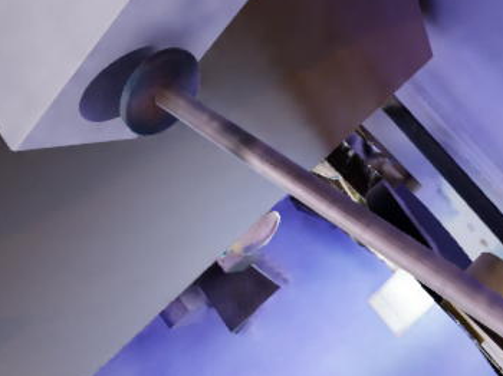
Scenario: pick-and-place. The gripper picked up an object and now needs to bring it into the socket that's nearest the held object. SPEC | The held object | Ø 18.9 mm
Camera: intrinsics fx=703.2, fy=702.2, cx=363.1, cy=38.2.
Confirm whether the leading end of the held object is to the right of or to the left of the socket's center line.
Right
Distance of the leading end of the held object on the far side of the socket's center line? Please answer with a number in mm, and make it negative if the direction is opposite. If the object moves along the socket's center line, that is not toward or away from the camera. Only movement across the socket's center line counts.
1
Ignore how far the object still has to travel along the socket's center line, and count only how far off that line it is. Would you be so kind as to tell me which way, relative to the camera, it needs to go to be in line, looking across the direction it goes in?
Toward the camera
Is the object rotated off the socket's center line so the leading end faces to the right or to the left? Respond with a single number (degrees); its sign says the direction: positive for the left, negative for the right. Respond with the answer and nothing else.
13
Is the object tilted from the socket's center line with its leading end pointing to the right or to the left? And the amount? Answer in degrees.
Left, 13 degrees
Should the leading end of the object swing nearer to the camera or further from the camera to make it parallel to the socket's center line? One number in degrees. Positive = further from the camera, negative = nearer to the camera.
-14
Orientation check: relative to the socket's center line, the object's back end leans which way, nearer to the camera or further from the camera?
Nearer
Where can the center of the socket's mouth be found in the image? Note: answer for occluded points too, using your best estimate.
(129, 84)
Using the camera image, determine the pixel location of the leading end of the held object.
(158, 89)
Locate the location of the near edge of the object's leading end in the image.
(136, 65)
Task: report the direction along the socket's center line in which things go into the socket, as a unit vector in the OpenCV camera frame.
[-0.66, -0.68, 0.32]
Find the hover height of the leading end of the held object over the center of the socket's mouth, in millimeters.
4 mm
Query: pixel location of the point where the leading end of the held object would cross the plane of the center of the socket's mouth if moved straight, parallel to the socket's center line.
(146, 74)
